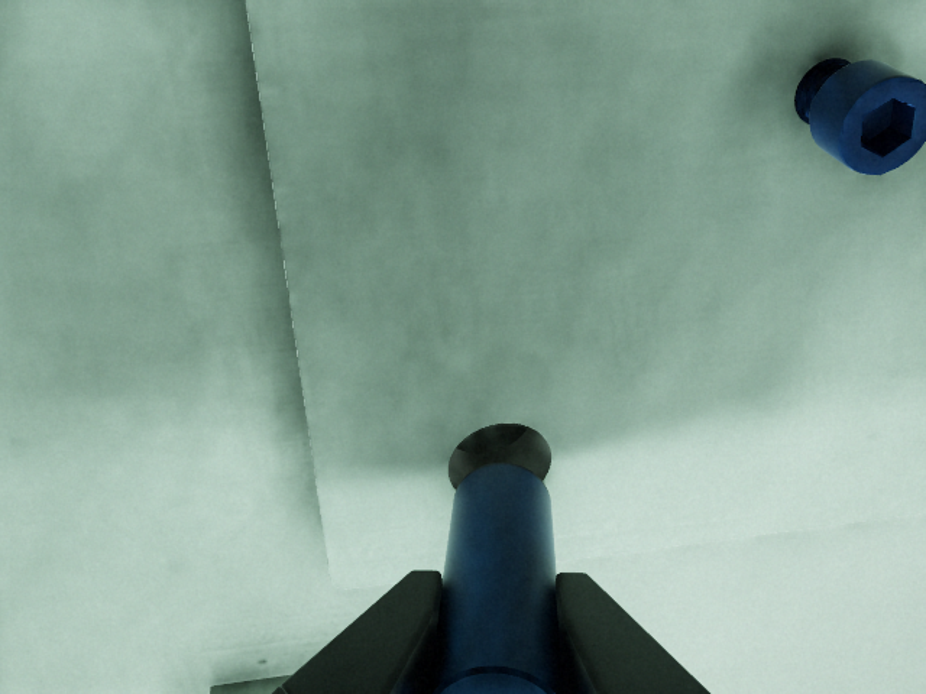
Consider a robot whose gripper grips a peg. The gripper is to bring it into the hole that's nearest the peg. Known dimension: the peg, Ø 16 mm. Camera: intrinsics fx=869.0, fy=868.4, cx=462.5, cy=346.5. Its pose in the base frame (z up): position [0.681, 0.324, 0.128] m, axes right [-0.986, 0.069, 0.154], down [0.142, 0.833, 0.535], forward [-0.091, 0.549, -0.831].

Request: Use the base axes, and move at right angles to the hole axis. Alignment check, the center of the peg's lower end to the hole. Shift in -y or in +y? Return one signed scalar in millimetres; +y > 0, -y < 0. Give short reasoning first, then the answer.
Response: Move right ≈ 1.5 mm, along [-0.99, -0.16, 0.00]
Move away from the camera ≈ -3.9 mm, along [-0.16, 0.99, 0.00]
y: 1.5 × -0.16 + -3.9 × 0.99 = -4.1 mm
Final answer: -4.1

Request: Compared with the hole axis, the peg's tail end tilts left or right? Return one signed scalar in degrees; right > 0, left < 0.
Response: -8

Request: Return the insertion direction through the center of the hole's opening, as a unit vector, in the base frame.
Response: [0.00, 0.00, -1.00]

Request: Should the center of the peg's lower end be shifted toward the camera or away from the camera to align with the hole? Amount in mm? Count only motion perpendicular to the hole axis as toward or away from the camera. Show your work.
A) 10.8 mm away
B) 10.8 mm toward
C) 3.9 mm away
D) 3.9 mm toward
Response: Leading end at (502, 504), hole at (500, 465)
Gap along the axis ≈ 4.9 mm
Pushed straight in, it lands at (496, 484)
Its miss has a component of 17.5 px away from the camera
Scale that way ≈ 4.47 px/mm
Offset = 17.5 / 4.47 = 3.9 mm
Final answer: D

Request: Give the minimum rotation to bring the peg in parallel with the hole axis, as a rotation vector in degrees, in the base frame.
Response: [-15, -11, 0]

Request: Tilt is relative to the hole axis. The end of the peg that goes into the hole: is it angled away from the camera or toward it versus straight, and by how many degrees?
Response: Away from the camera, 16°

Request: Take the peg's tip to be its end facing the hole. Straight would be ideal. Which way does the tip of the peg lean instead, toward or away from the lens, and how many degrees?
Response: Away from the lens, 16°

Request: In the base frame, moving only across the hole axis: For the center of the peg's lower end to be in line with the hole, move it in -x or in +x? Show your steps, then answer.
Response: Move right ≈ 1.5 mm, along [-0.99, -0.16, 0.00]
Move away from the camera ≈ -3.9 mm, along [-0.16, 0.99, 0.00]
x: 1.5 × -0.99 + -3.9 × -0.16 = -0.9 mm
Final answer: -x

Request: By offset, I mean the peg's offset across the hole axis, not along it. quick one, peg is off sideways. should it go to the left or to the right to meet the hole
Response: to the right

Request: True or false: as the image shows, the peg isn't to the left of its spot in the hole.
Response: False
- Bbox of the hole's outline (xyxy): [449, 423, 550, 504]
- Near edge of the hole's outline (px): (489, 426)
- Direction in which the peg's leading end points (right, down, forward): [0.06, -0.33, 0.94]
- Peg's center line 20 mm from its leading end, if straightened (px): (528, 600)
